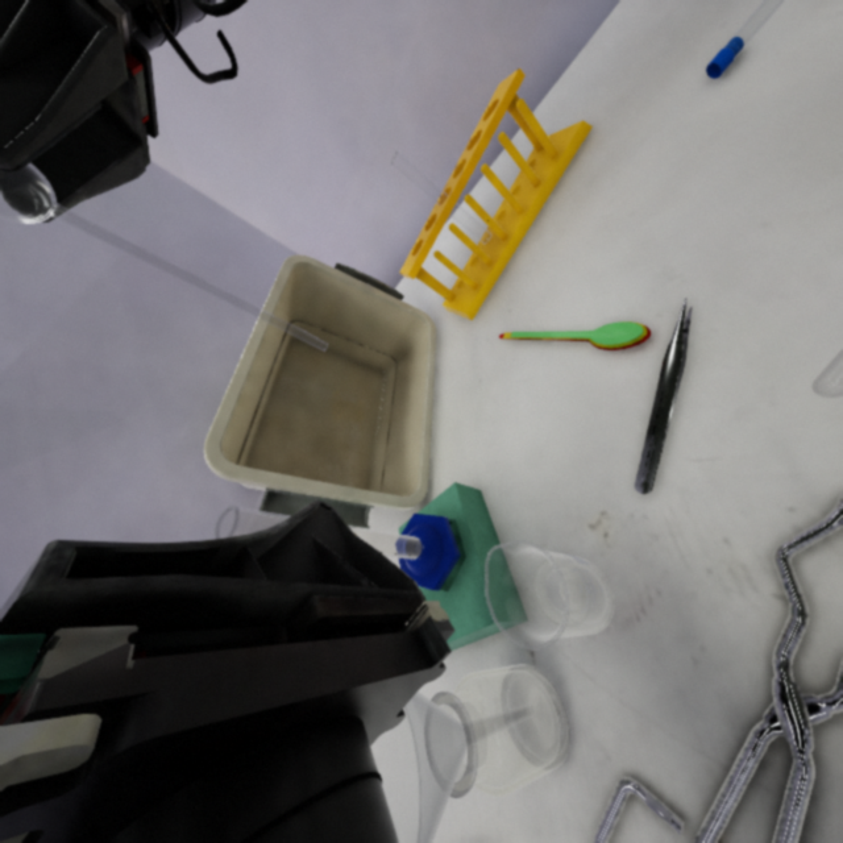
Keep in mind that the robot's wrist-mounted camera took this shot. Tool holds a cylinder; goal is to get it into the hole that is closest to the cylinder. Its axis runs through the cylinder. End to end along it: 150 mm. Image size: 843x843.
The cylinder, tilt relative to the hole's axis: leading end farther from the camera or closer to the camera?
farther
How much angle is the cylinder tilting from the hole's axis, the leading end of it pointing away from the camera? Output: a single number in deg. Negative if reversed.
+16
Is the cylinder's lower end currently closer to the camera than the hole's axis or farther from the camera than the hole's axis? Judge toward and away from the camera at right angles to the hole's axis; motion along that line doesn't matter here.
closer
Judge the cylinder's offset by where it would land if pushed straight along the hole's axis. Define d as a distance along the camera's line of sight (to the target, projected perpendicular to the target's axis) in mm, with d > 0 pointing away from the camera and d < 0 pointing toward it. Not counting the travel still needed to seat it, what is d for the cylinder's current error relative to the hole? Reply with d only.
-6.3
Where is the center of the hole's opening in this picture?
(439, 551)
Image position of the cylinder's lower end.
(427, 549)
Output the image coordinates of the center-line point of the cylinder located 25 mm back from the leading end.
(407, 547)
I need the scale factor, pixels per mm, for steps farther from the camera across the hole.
0.8
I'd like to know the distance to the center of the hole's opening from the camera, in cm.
27.0 cm
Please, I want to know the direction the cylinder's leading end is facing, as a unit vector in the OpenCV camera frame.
[0.58, 0.38, 0.72]
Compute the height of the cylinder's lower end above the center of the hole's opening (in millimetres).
18.2
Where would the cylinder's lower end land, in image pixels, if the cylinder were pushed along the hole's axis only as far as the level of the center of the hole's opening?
(444, 551)
